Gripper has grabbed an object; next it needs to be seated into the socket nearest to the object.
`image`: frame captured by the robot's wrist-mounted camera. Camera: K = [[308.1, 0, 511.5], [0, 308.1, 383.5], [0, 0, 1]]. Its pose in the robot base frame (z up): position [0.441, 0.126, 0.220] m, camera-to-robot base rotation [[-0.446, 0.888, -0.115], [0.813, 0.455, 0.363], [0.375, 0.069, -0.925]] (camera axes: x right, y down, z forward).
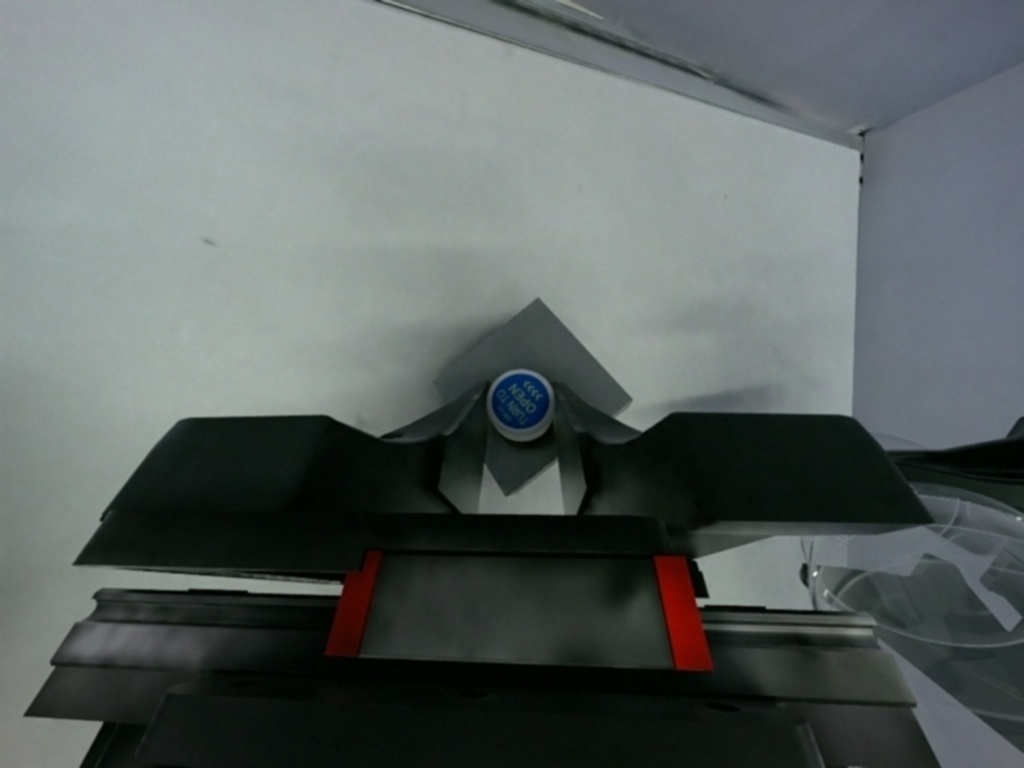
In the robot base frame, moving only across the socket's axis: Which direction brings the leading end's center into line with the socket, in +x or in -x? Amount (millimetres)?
-x, 1 mm
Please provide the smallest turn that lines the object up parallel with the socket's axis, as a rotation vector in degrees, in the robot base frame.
[7, 7, 6]
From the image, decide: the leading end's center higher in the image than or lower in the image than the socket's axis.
lower
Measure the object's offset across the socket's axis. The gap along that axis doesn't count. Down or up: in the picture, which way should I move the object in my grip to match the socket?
up
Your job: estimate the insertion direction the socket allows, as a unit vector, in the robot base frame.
[0.00, 0.66, -0.75]
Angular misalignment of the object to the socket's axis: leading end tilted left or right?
left
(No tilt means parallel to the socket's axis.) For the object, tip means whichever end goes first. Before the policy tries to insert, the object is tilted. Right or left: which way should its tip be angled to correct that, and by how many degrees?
Right, 10.6 degrees
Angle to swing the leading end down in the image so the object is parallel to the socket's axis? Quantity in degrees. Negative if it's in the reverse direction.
-4.4
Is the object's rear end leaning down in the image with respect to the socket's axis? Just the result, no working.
no
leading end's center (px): (521, 409)
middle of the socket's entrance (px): (527, 411)
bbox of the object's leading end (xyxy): [490, 380, 553, 441]
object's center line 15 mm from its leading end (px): (520, 400)
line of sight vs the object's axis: 14.8 degrees
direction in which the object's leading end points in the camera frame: [0.07, 0.33, 0.94]
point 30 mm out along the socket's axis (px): (513, 400)
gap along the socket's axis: 19 mm
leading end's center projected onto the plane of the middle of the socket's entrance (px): (529, 415)
